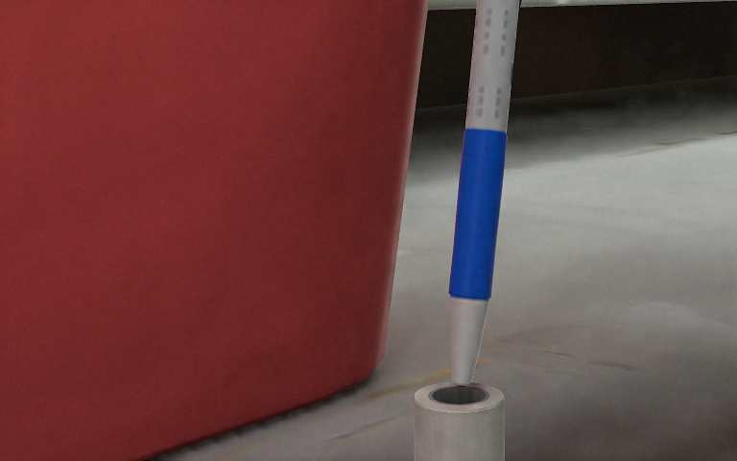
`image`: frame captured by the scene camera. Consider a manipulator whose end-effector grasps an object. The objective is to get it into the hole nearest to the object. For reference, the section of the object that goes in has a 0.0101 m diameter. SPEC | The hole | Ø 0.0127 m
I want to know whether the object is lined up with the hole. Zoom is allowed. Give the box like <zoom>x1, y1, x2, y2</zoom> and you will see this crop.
<zoom>310, 231, 540, 461</zoom>
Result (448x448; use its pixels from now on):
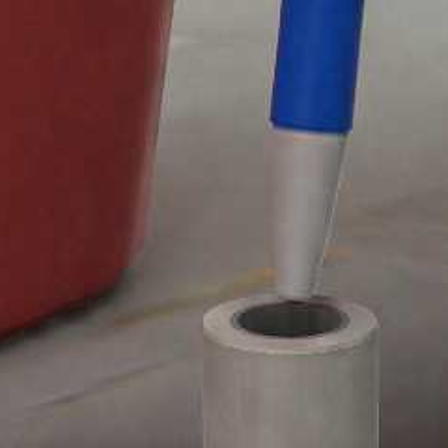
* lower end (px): (294,299)
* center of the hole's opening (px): (289,320)
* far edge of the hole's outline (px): (289,303)
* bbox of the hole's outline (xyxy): [237, 304, 341, 337]
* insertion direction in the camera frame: [0.02, 0.98, 0.19]
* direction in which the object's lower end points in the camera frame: [-0.10, 1.00, 0.01]
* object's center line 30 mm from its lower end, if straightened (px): (292,57)
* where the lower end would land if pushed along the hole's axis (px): (294,325)
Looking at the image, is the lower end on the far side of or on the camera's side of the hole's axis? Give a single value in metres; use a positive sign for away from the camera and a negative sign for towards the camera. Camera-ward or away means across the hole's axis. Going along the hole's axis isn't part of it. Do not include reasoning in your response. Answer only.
-0.0019
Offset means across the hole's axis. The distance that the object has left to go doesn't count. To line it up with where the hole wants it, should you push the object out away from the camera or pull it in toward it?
Push out
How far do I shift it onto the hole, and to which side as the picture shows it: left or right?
0.7 mm to the left
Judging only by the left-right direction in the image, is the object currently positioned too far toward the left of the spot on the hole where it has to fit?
No
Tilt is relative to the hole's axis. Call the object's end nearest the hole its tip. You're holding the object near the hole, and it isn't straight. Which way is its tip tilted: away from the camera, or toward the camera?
toward
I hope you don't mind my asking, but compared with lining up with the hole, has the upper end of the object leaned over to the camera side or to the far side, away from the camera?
Far side
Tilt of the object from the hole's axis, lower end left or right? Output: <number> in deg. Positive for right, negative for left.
-6
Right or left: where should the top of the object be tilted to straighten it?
left
